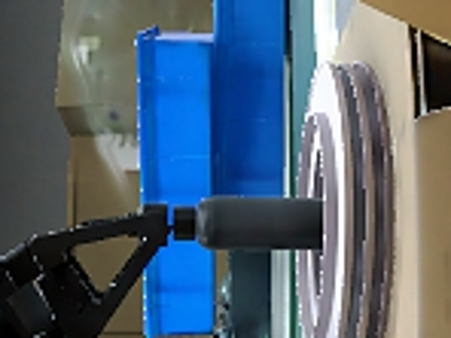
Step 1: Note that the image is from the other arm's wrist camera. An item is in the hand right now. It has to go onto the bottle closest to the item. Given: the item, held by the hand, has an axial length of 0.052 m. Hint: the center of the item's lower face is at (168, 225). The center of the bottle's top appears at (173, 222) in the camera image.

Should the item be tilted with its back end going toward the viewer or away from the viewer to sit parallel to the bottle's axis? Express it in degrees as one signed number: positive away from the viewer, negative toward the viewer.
+6
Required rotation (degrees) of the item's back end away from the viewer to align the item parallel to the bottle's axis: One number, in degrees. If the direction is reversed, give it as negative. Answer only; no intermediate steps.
+6
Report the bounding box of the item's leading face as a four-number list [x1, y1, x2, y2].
[167, 203, 169, 246]
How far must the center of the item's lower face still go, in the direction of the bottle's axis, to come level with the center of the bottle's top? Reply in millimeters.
3.4 mm
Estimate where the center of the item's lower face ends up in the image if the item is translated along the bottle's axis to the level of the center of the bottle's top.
(173, 225)
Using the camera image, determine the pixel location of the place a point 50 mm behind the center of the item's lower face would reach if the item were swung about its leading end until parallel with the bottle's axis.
(85, 226)
